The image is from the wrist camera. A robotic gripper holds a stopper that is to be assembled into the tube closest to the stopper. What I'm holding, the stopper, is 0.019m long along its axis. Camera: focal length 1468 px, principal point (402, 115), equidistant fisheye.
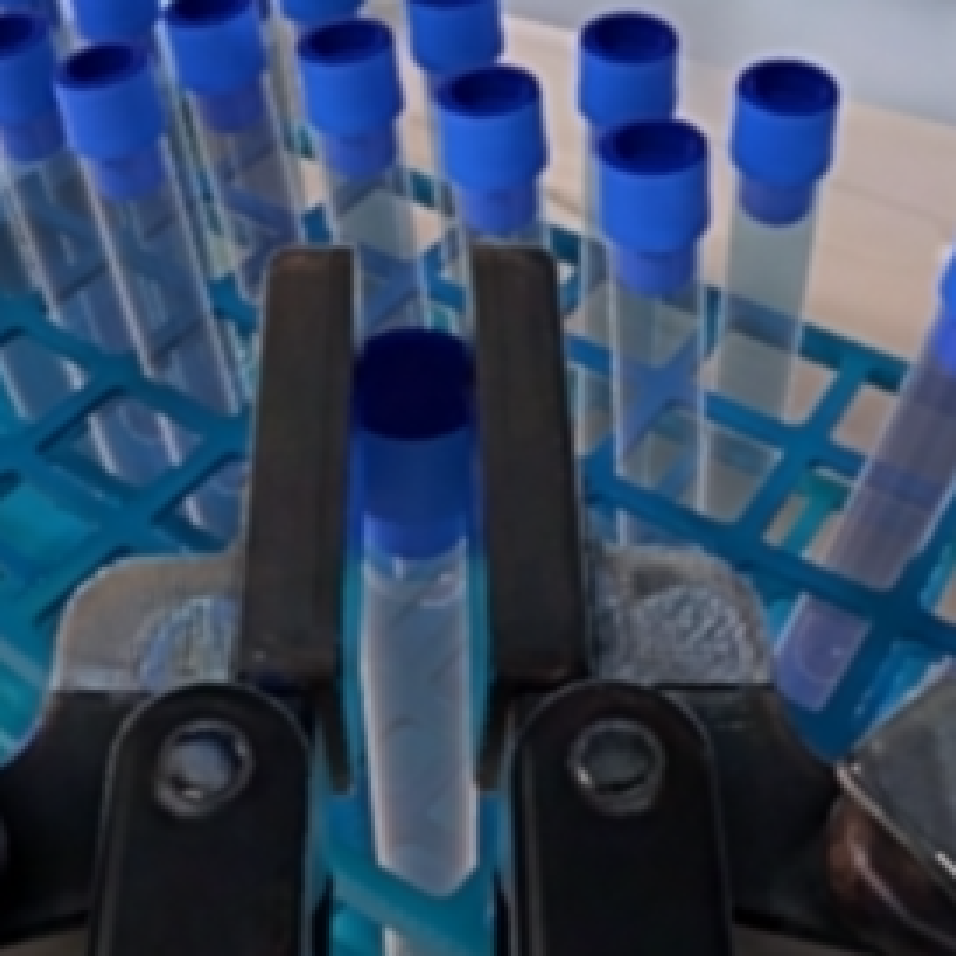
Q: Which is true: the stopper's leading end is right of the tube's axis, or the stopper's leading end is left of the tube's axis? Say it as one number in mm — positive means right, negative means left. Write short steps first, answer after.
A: Lower end at (416, 523), tube at (415, 541)
Gap along the axis ≈ 2.7 mm
Pushed straight in, it lands at (416, 542)
Its miss has a component of 1.2 px right
Scale that way ≈ 10.9 px/mm
Offset = 1.2 / 10.9 = 0.1 mm
Final answer: 0.1
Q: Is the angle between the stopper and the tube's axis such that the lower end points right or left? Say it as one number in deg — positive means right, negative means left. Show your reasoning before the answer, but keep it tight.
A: Lower end at (416, 523)
10 mm back along its center line: (414, 451)
If it were straight, that would be at (413, 446)
The difference has a component of 0.8 px right
At about 11.66 px/mm, that's 0.8 / 11.66 = 0.1 mm
Its upper end leans asin(0.1 / 10) = 1° that way, so its lower end points left
Final answer: -1
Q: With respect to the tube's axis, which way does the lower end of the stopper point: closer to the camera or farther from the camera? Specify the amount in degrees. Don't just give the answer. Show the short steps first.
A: Lower end at (416, 523)
10 mm back along its center line: (414, 451)
If it were straight, that would be at (413, 446)
The difference has a component of 4.9 px closer to the camera
At about 8.23 px/mm, that's 4.9 / 8.23 = 0.6 mm
Its upper end leans asin(0.6 / 10) = 3° that way, so its lower end points farther from the camera
Final answer: Farther, 3 deg
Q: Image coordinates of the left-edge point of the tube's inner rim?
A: (361, 543)
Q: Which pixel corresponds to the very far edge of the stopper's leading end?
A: (414, 481)
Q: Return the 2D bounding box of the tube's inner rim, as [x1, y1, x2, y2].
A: [361, 502, 469, 583]
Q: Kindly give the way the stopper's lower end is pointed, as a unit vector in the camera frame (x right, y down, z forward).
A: [0.02, 0.81, 0.58]
